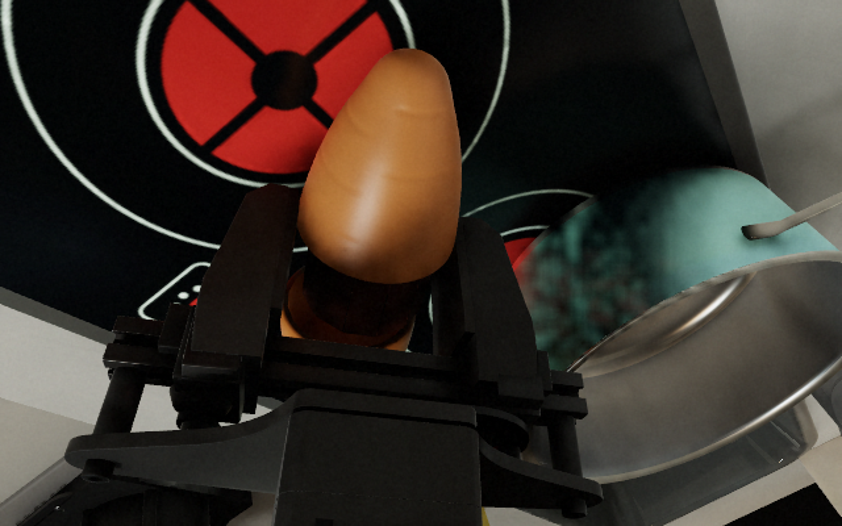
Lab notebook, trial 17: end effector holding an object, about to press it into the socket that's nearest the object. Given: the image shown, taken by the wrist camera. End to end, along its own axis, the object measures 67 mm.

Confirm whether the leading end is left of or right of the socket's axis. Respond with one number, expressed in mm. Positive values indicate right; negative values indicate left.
3.1
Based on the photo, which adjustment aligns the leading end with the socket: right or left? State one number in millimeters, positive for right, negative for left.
-3.1
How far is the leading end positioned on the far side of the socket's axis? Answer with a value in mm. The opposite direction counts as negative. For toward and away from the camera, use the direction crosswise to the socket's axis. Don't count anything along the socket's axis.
-2.4
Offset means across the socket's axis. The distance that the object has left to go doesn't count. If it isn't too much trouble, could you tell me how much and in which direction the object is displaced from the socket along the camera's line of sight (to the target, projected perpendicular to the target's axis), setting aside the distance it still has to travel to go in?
2.4 mm toward the camera
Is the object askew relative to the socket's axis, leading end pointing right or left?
Left
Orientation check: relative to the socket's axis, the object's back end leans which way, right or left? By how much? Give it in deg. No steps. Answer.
5° right
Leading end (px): (362, 289)
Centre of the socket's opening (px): (349, 300)
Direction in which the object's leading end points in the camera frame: [-0.23, 0.70, 0.67]
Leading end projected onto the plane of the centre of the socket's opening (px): (360, 308)
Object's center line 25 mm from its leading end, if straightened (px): (370, 216)
